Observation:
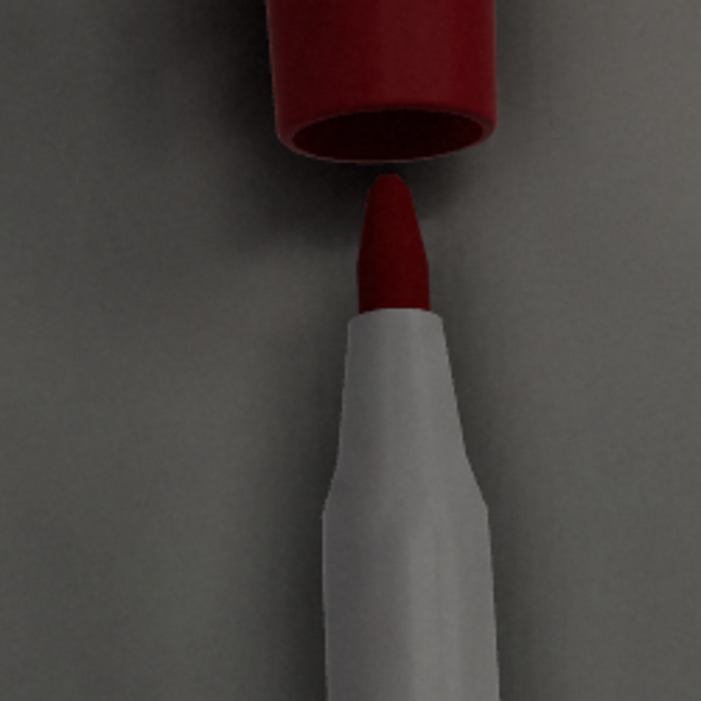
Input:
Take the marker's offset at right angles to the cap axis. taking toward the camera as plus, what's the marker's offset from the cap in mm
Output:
+6 mm
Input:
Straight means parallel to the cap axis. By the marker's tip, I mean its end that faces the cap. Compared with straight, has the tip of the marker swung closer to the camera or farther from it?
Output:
farther
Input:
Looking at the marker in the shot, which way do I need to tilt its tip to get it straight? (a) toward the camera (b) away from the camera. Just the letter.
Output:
a
